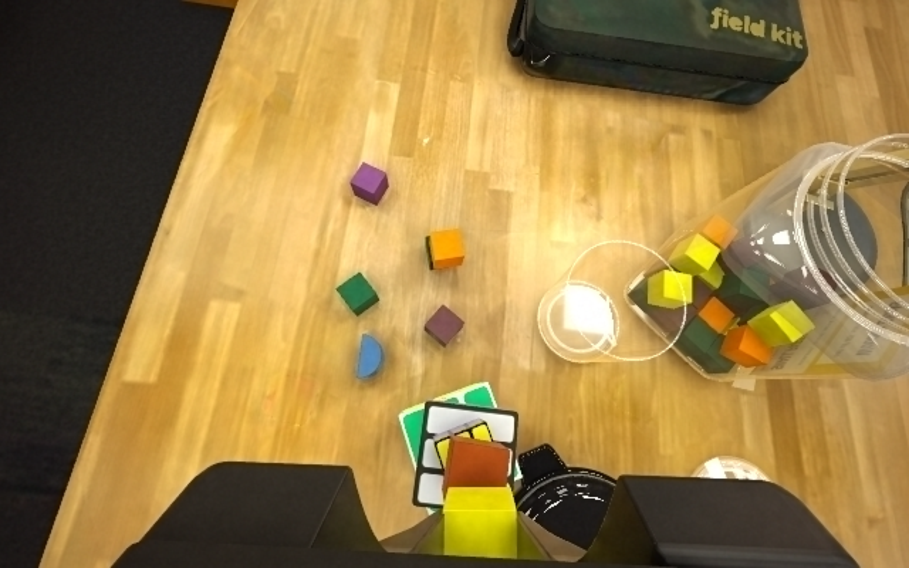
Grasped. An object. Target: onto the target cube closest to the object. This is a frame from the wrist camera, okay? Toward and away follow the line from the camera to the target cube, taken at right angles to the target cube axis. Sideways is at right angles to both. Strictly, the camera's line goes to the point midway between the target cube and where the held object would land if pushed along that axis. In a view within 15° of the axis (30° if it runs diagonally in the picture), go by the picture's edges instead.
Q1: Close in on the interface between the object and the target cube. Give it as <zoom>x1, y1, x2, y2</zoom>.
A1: <zoom>330, 338, 560, 568</zoom>
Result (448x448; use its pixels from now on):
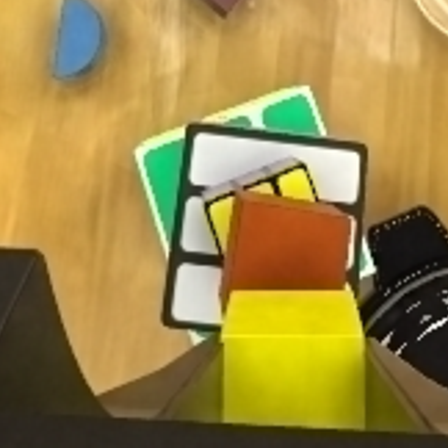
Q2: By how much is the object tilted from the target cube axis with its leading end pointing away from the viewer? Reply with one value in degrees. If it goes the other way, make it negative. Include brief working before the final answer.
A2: Leading end at [293, 356]
20 mm back along its center line: [293, 402]
If it were straight, that would be at [308, 392]
The difference has a component of 0.1 px away from the viewer
At about 6.14 px/mm, that's 0.1 / 6.14 = 0.0 mm
Its rear end leans asin(0.0 / 20) = 0° that way
Final answer: 0
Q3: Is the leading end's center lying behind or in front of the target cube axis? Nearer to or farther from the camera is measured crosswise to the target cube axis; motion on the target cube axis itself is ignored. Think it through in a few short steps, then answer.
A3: Leading end at [293, 356], target cube at [289, 270]
Gap along the axis ≈ 7.7 mm
Pushed straight on, it lands at [288, 345]
Its miss has a component of 63.0 px away from the viewer
Scale that way ≈ 4.96 px/mm
Offset = 63.0 / 4.96 = 12.7 mm
Final answer: Behind
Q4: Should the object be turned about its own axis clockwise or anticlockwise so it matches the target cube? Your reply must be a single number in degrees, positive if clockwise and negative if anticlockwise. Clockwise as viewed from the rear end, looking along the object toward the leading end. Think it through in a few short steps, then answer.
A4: Across its leading end, its midline runs from [231, 356] to [356, 357]
Matched to the target cube, that would run from [232, 344] to [355, 369]
So it's rolled about 10° anticlockwise
Final answer: 10
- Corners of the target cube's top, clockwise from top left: [241, 199], [353, 217], [339, 344], [222, 326]
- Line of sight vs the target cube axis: 13 deg
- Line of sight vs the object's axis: 20 deg
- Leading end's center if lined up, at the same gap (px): [294, 278]
